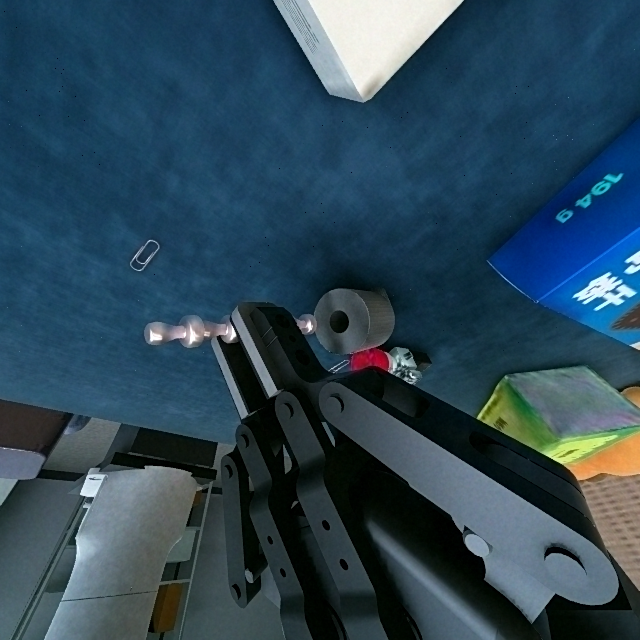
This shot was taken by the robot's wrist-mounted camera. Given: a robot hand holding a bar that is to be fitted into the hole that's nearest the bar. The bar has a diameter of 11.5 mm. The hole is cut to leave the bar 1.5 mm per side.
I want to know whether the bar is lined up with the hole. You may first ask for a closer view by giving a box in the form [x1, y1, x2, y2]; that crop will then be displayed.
[290, 270, 390, 370]
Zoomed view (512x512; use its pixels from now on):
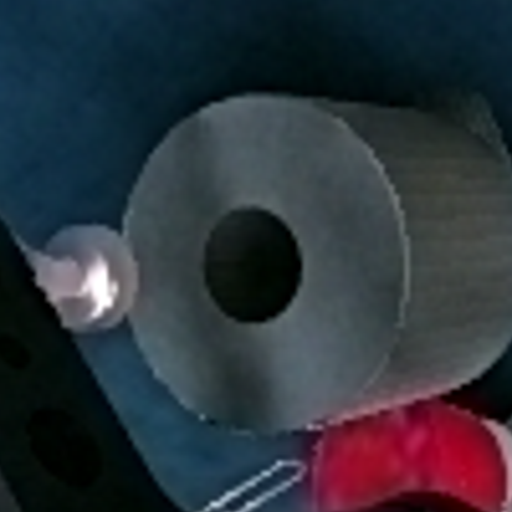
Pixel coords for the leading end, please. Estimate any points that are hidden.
(99, 277)
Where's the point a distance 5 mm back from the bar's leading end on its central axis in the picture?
(69, 278)
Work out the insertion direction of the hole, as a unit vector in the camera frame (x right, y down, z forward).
[0.61, -0.04, 0.79]
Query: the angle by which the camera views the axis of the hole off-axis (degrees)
33 degrees
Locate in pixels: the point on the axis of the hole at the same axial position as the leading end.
(127, 275)
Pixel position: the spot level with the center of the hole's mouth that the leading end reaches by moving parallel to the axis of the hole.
(224, 267)
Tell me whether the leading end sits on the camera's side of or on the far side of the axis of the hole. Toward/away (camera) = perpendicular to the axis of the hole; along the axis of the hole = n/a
Far side
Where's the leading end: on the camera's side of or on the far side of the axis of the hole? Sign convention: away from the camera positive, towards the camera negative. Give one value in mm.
+3.9
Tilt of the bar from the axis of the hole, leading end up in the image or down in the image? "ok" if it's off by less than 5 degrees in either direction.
ok
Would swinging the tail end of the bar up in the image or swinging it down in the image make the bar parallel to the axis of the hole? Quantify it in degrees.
Down, 1 degree
